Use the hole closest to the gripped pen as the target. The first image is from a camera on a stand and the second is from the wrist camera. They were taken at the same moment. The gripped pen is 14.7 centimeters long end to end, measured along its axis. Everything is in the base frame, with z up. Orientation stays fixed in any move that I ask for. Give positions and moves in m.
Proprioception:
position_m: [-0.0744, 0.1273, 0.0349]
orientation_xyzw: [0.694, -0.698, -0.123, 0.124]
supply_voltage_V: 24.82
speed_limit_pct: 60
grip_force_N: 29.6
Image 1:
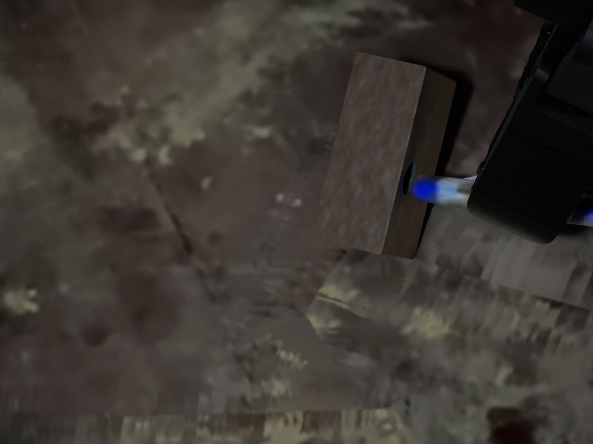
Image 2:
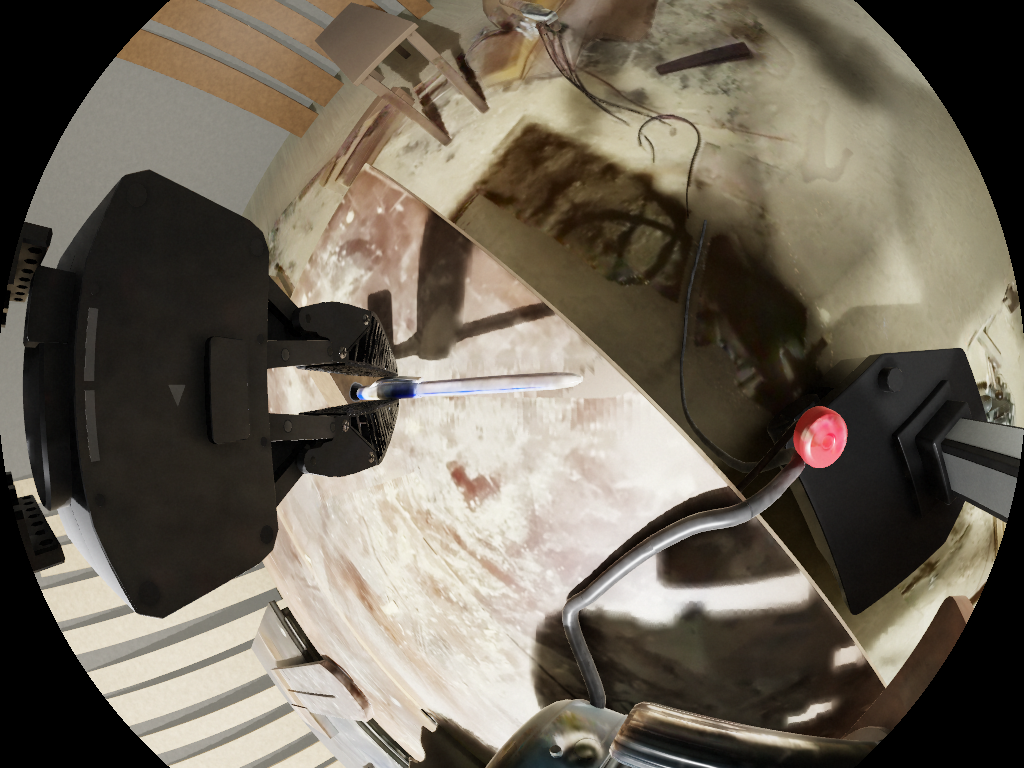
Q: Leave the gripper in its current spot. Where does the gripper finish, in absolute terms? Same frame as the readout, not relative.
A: [-0.0744, 0.1273, 0.0349]
